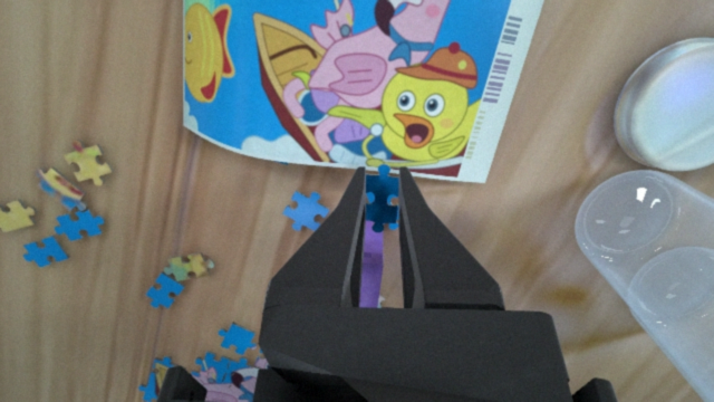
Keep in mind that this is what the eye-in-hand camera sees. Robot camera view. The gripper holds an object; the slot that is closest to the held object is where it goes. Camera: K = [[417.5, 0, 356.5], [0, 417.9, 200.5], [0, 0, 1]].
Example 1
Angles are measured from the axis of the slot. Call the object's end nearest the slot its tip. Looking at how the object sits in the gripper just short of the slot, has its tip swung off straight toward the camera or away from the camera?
Its tip has swung 9° toward the camera.
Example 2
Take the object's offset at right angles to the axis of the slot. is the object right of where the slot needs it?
yes
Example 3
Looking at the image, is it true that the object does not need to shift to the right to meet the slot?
Yes
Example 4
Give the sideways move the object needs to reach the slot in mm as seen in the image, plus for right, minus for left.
-9.8 mm
